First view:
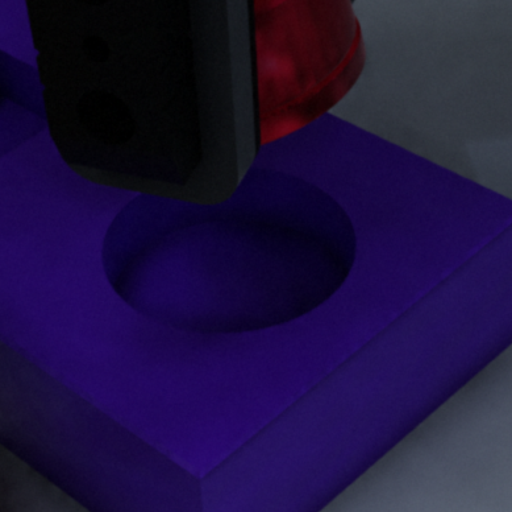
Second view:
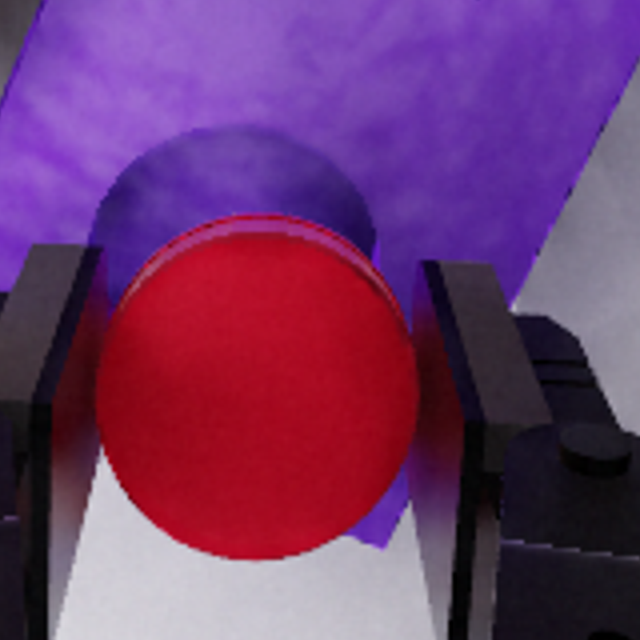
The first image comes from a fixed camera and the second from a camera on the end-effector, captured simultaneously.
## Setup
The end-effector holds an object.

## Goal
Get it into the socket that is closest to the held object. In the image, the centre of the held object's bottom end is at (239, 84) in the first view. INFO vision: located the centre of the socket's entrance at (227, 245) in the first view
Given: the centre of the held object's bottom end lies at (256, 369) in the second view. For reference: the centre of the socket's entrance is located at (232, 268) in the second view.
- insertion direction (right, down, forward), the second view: [0.03, -0.25, 0.97]
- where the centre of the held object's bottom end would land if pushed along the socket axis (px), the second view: (260, 283)
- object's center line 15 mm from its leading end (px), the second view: (255, 401)

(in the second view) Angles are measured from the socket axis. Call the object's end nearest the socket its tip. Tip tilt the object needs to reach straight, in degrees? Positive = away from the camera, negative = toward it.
-14.0°
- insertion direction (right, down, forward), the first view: [0.12, 0.65, 0.75]

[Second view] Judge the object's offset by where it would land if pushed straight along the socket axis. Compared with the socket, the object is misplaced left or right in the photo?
Right

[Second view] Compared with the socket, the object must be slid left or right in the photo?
Left
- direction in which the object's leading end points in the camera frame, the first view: [0.33, 0.69, 0.64]
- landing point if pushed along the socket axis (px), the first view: (248, 232)
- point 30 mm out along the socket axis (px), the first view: (212, 41)

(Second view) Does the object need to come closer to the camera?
Yes.

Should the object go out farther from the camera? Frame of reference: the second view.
No

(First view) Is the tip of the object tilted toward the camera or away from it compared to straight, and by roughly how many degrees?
Toward the camera, 5.7°

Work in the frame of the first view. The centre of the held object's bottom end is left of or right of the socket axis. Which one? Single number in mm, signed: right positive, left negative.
2.8

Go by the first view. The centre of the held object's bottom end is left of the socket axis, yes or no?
no
